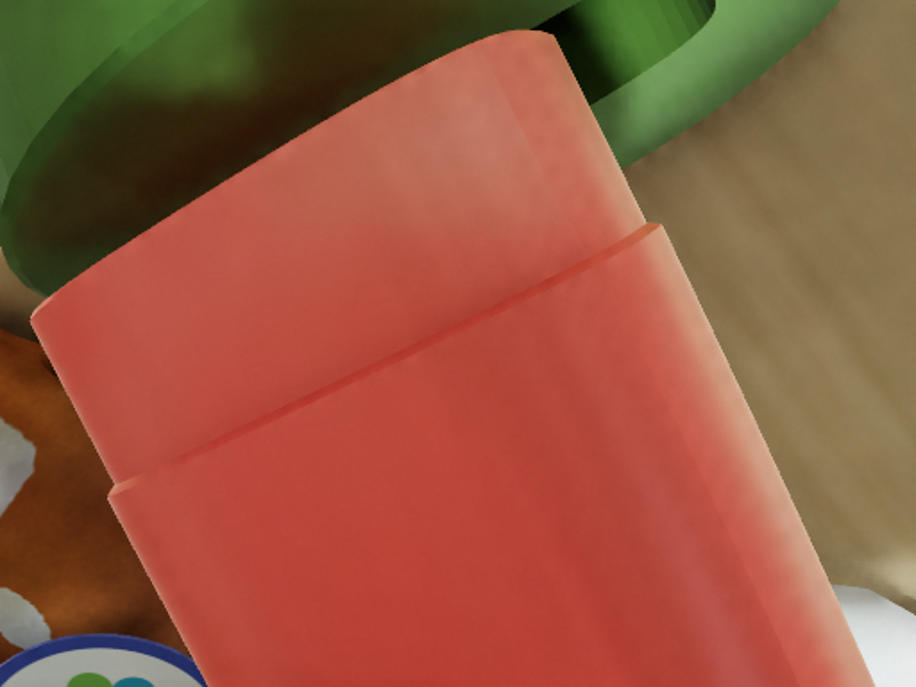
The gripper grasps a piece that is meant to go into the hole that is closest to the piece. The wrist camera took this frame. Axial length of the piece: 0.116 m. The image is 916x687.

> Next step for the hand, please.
Swing the piece's tail end 3 deg left and 12 deg towards the camera, pivoting on its leading end. Shift the piece 14.7 mm right and 21.4 mm away from the camera. Then push it straight in.
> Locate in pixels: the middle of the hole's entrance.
(468, 131)
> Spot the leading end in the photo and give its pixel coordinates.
(276, 180)
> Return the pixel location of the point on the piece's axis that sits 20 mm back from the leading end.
(411, 448)
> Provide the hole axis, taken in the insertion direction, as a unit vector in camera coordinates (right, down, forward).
[-0.39, -0.91, 0.16]
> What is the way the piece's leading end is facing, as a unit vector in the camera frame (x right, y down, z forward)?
[-0.45, -0.89, -0.06]
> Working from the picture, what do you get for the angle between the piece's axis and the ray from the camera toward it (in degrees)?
81
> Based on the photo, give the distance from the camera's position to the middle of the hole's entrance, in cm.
9.5 cm
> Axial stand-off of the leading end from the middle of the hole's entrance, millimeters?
5.3 mm
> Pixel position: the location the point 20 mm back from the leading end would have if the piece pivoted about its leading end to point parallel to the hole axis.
(390, 459)
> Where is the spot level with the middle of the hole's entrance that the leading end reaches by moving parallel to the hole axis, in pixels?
(247, 110)
